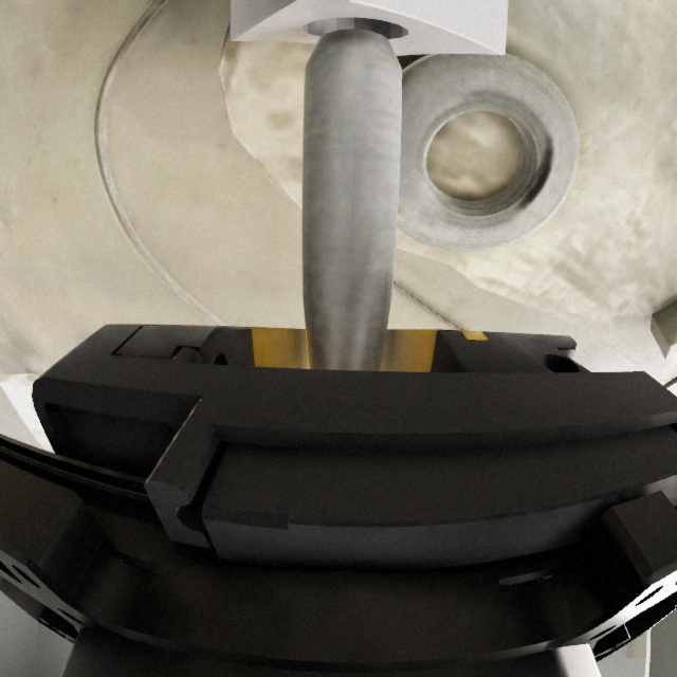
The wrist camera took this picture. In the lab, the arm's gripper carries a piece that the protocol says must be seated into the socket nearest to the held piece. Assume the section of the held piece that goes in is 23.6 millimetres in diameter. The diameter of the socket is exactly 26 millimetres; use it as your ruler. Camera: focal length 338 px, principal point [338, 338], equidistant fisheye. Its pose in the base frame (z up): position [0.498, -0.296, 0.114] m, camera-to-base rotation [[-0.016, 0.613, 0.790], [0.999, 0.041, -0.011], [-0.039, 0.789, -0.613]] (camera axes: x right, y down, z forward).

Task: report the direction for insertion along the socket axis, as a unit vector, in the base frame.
[-0.97, 0.00, -0.23]
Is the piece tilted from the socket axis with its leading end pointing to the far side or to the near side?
Far side
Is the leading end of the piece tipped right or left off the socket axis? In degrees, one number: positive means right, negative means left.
-0.7
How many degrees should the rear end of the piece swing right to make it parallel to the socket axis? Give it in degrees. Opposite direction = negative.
-0.7
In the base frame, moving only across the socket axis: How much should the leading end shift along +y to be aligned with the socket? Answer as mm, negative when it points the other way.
0
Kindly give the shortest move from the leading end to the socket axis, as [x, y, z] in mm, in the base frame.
[0.0, 0.2, 0.2]
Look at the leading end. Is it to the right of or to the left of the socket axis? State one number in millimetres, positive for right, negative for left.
0
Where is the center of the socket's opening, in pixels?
[355, 29]
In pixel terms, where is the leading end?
[354, 43]
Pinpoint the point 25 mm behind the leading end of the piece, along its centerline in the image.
[352, 132]
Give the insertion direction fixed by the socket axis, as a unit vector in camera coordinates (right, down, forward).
[0.02, -0.78, -0.63]
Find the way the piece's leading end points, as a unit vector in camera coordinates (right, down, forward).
[0.02, -0.91, -0.42]
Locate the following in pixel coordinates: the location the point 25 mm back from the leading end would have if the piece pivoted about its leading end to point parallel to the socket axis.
[350, 133]
